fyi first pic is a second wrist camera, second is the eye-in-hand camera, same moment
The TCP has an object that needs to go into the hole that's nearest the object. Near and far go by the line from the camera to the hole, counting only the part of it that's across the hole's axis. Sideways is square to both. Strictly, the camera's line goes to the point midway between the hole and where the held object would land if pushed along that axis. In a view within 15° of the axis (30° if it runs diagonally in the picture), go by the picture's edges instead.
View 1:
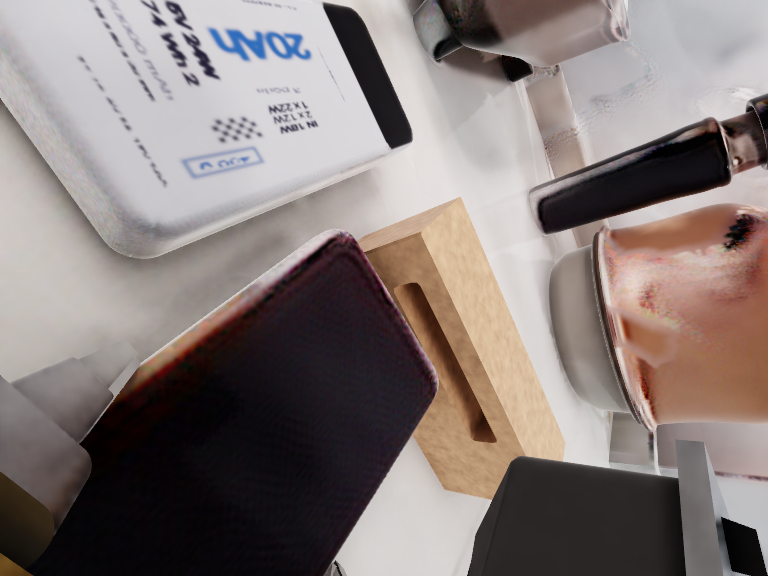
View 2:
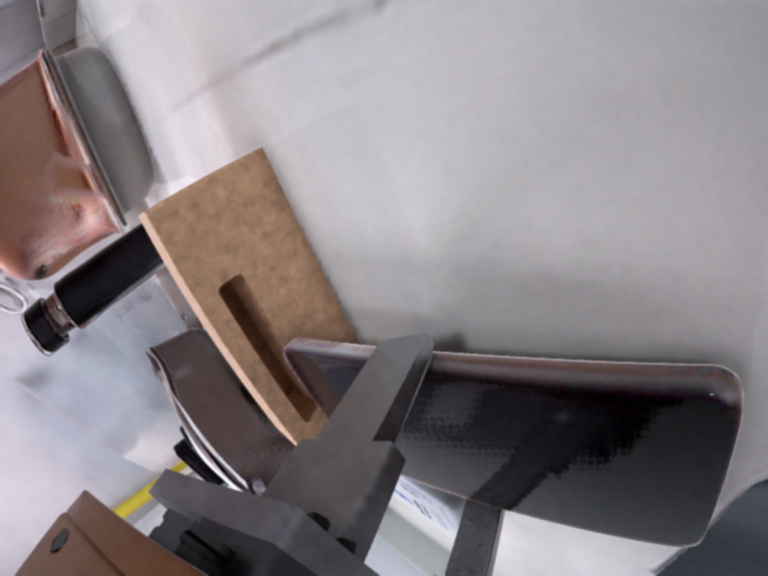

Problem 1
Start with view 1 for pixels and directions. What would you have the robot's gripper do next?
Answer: Tilt the object's rear end 10.2 degrees toward the viewer, pivoting on its leading end. Move the object 30.9 mm to the right and 15.4 mm away from the viewer. Then push it straight in.
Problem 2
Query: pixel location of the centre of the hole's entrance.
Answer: [447, 369]
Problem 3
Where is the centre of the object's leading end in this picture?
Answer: [392, 308]
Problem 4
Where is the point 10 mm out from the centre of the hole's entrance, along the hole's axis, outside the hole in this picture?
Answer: [438, 386]
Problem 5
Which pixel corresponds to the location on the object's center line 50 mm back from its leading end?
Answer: [298, 413]
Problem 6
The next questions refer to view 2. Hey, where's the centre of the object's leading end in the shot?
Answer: [324, 403]
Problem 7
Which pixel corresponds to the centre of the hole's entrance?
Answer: [275, 355]
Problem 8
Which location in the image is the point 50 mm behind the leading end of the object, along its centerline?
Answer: [399, 425]
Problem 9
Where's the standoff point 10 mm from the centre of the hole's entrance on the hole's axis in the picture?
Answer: [284, 361]
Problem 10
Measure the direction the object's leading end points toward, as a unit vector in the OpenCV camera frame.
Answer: [-0.69, 0.04, 0.72]
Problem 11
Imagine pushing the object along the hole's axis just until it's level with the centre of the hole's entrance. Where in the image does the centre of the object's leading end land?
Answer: [319, 399]
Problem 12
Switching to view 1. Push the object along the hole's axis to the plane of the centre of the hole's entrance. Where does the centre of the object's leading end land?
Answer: [398, 301]
